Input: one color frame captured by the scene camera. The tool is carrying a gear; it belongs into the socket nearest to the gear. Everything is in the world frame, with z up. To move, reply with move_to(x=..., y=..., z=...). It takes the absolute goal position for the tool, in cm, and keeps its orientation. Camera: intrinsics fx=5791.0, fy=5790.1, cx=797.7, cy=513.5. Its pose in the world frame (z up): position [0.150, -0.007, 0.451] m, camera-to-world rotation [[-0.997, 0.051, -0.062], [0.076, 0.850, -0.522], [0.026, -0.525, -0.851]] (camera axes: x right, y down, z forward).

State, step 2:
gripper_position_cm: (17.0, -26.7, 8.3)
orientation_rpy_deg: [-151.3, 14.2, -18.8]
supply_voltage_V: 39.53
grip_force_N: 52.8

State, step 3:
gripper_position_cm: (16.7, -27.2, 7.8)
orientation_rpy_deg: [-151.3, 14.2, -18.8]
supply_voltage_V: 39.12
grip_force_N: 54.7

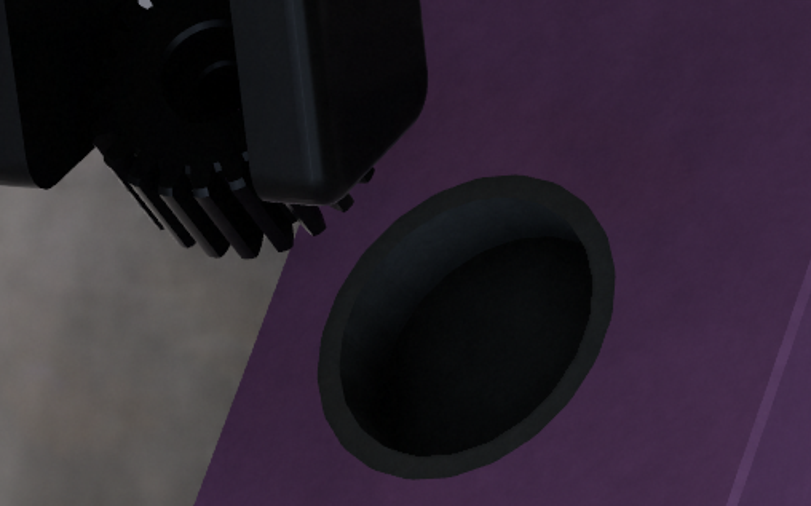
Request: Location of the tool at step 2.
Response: (17.0, -26.7, 8.3)

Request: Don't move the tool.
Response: move_to(x=16.7, y=-27.2, z=7.8)

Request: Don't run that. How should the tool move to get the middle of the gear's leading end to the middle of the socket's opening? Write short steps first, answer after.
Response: Now at (16.7, -27.2, 7.8)
Move by (-1.6, 0.0, -2.9)
x: 16.7 - 1.6 = 15.1
y: -27.2 + 0.0 = -27.2
z: 7.8 - 2.9 = 4.9
=> move_to(x=15.1, y=-27.2, z=4.9)
